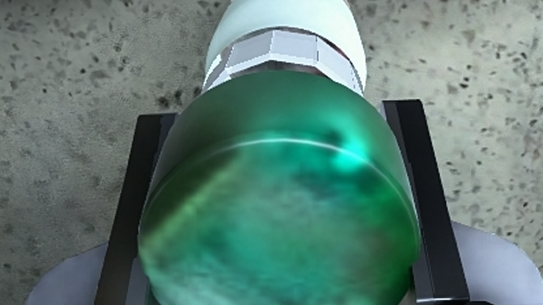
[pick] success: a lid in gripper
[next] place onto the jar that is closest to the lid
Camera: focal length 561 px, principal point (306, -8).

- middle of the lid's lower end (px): (282, 177)
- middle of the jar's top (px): (280, 137)
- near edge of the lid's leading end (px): (292, 69)
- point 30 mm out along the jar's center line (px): (270, 237)
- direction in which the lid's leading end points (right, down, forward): [-0.02, -0.36, 0.93]
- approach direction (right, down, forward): [0.00, -0.25, 0.97]
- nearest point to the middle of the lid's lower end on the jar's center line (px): (275, 187)
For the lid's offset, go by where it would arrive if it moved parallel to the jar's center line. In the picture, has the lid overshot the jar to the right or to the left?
It has overshot to the right.
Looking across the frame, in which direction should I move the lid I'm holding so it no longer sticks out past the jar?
To the left.
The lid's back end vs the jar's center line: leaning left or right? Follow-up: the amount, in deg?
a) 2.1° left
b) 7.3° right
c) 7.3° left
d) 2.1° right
d
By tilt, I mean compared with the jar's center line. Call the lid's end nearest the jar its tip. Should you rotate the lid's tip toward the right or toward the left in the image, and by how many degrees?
Toward the right, 2.1°
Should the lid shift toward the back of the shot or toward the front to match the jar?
Toward the back
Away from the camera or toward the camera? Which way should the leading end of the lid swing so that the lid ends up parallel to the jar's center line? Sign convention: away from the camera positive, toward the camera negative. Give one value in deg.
6.2
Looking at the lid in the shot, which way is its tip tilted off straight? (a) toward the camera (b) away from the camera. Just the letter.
a
